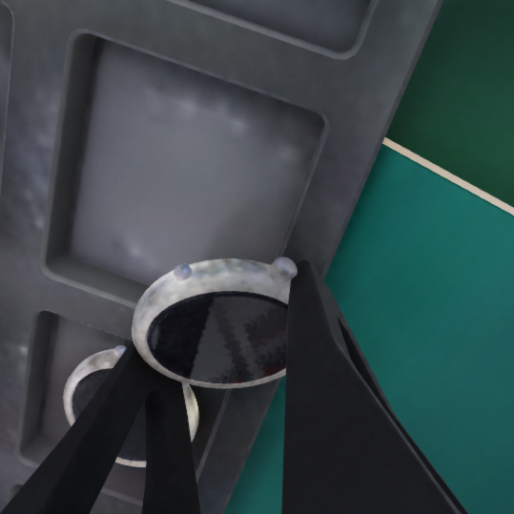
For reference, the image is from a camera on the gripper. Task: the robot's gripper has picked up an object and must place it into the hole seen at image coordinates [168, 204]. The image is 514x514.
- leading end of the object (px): [227, 316]
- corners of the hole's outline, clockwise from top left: [70, 24], [333, 116], [246, 347], [39, 273]
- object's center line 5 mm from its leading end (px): [228, 333]
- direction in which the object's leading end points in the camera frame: [-0.05, -0.74, 0.67]
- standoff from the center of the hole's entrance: 10 mm
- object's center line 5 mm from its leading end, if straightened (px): [223, 327]
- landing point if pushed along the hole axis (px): [235, 297]
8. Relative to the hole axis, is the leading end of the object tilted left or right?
left
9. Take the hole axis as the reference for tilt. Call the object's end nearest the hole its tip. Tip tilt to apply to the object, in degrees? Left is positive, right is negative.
-11°
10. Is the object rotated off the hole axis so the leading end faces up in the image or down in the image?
up
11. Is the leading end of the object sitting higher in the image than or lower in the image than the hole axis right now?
lower
